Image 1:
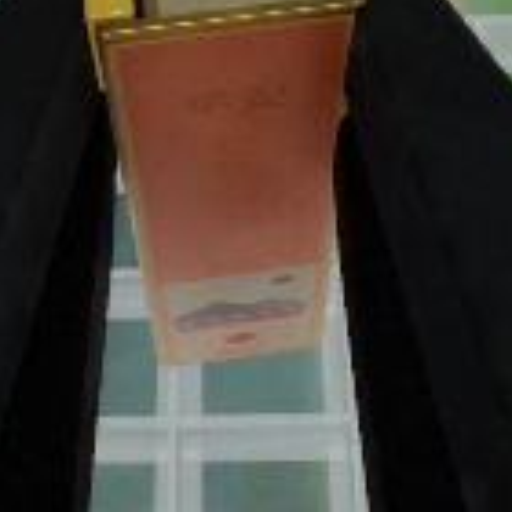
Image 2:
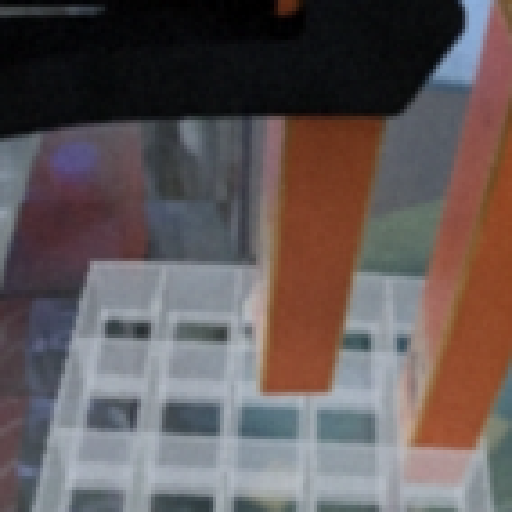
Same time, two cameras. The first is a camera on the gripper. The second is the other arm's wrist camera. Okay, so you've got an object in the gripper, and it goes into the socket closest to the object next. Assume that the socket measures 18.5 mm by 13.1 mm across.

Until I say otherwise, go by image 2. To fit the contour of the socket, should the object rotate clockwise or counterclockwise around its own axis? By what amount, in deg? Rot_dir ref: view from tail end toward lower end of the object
Clockwise, 7 deg
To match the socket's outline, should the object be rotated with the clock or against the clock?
with
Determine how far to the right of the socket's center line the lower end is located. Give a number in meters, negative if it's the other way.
0.0025
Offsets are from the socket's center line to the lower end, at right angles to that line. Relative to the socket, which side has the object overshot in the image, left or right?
Right
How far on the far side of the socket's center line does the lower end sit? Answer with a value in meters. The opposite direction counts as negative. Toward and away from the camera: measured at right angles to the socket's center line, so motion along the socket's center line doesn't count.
0.0028
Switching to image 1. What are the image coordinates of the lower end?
(234, 298)
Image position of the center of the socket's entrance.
(261, 342)
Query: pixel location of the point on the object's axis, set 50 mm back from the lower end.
(227, 120)
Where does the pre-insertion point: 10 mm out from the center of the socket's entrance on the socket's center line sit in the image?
(260, 319)
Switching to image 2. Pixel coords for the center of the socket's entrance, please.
(271, 392)
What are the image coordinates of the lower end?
(290, 352)
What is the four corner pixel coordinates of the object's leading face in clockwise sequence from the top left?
(251, 312), (319, 311), (331, 395), (258, 397)
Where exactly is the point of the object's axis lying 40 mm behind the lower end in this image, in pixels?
(318, 147)
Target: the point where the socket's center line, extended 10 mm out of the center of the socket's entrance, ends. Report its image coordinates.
(274, 352)
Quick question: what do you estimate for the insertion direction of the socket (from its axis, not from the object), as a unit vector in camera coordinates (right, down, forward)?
[-0.06, 0.54, 0.84]
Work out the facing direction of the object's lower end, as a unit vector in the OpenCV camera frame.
[-0.08, 0.53, 0.84]
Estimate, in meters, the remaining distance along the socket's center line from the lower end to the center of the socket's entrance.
0.0071 m
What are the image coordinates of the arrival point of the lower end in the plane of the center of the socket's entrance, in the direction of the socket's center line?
(287, 380)
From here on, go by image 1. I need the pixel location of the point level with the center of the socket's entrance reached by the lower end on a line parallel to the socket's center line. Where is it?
(236, 315)
